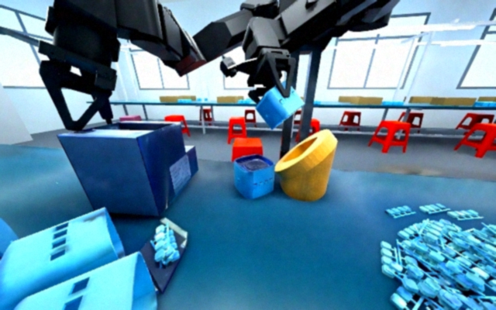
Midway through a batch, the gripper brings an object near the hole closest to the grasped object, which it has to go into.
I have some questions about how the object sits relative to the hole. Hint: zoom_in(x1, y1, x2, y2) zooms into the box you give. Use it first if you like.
zoom_in(260, 60, 360, 160)
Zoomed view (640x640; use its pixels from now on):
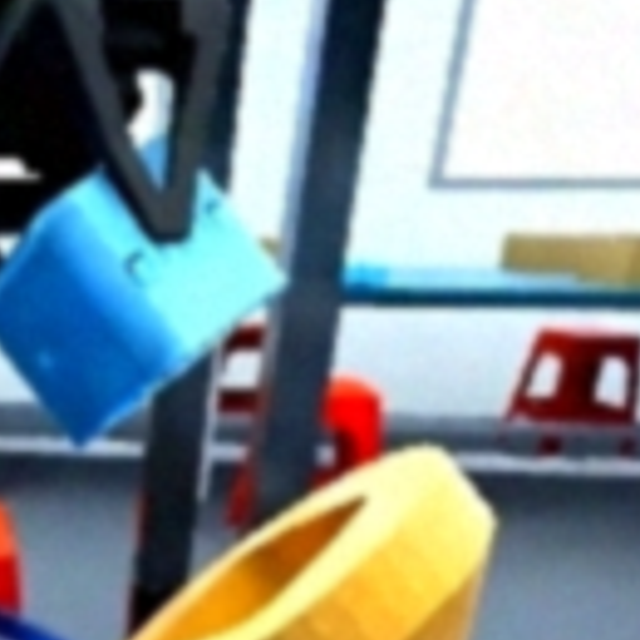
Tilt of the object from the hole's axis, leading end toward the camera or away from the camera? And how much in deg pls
toward, 2°
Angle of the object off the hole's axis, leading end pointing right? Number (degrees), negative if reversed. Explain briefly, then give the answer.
Leading end at (178, 371)
50 mm back along its center line: (92, 258)
If it were straight, that would be at (88, 261)
The difference has a component of 4.9 px right
At about 3.02 px/mm, that's 4.9 / 3.02 = 1.6 mm
Its back end leans asin(1.6 / 50) = 2° that way, so its leading end points left
Final answer: -2
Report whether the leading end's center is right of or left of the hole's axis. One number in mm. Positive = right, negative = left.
25.9
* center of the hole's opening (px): (250, 580)
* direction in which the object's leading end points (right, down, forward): [0.61, 0.79, 0.01]
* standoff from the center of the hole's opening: 72.7 mm
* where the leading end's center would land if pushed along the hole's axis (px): (308, 530)
